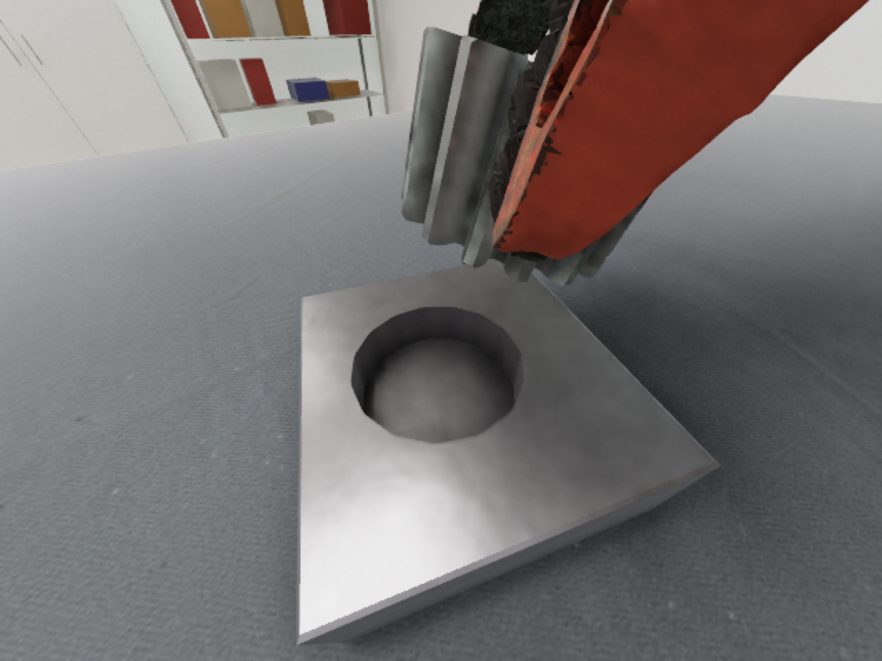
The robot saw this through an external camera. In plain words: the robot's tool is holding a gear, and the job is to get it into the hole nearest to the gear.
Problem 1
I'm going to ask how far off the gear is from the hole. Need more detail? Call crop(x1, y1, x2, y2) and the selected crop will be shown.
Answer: crop(310, 140, 710, 540)
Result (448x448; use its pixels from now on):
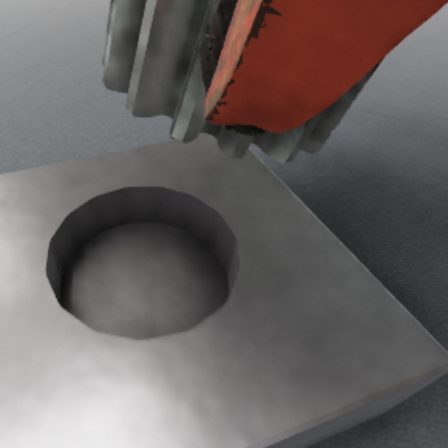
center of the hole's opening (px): [142, 247]
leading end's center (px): [213, 95]
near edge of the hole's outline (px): [131, 339]
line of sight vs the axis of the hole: 40°
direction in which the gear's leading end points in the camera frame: [-0.23, 0.71, 0.67]
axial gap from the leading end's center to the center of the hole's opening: 35 mm
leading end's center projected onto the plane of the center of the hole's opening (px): [197, 223]
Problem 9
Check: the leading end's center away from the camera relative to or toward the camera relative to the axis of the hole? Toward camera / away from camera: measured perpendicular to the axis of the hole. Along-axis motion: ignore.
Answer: away
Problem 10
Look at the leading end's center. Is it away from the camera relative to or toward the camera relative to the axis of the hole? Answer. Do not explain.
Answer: away
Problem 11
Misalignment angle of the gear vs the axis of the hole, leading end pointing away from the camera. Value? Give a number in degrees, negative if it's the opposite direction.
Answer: -2
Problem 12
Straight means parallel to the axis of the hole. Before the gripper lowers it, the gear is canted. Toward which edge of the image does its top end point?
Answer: Right
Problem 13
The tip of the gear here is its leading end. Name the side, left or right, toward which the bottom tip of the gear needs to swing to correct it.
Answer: right
